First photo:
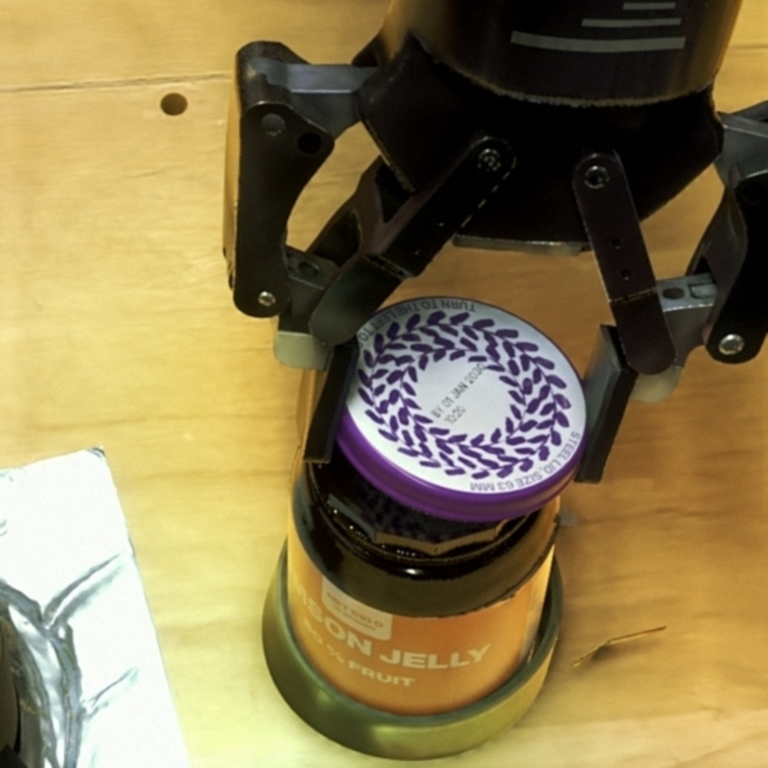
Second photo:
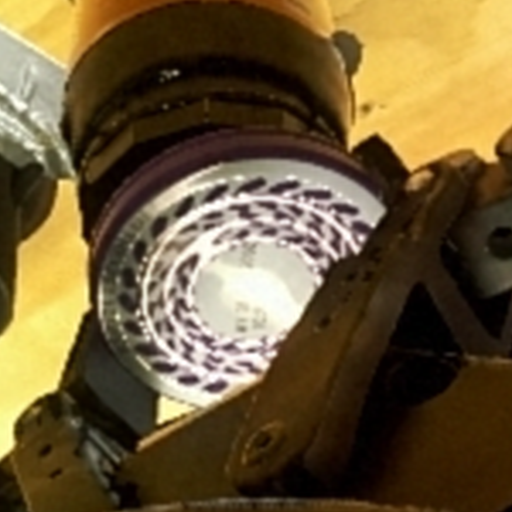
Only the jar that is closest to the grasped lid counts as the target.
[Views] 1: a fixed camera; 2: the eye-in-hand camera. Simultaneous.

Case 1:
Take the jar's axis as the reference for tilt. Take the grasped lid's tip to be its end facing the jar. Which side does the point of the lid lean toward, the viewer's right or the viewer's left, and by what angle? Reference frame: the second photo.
The viewer's left, 4°
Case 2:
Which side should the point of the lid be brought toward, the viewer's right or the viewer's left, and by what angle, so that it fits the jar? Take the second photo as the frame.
The viewer's right, 4°
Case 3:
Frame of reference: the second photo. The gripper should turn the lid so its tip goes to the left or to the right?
So the tip goes to the right.
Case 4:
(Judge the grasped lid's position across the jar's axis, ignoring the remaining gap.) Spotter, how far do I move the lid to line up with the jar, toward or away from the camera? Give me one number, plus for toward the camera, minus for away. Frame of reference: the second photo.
-1.1 mm
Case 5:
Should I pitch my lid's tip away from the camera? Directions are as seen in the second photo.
No.
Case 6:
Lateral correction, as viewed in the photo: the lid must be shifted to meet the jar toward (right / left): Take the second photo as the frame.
Left
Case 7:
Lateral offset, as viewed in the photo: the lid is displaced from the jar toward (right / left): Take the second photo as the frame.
Right
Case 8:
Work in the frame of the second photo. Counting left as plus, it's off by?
-5.8 mm
